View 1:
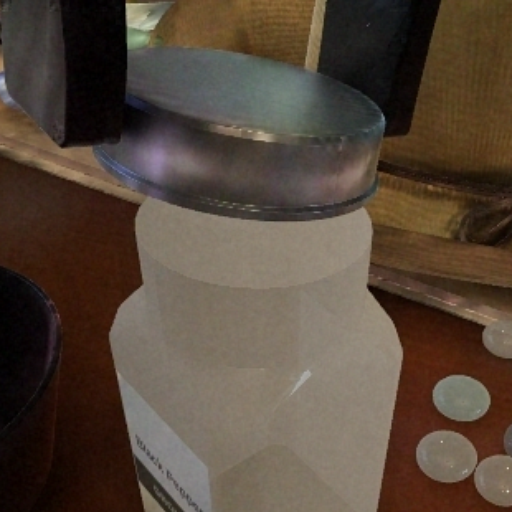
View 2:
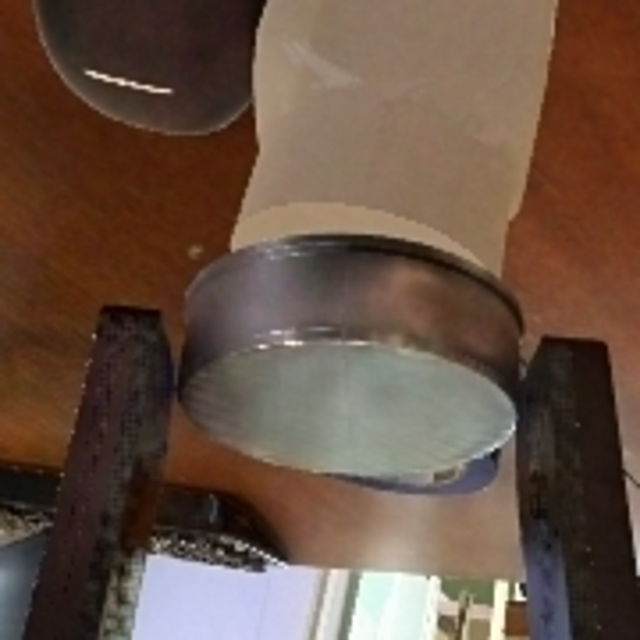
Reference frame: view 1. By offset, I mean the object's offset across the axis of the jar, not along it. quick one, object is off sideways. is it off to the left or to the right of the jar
to the left

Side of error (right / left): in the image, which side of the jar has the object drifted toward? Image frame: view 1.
Left

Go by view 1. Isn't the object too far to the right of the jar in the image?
No

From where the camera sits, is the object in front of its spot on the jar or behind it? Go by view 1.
behind

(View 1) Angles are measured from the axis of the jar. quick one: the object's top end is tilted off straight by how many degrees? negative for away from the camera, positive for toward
-6°

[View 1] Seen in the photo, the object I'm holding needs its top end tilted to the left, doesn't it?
Yes

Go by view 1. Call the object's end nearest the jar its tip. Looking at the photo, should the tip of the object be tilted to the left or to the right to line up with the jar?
To the right.
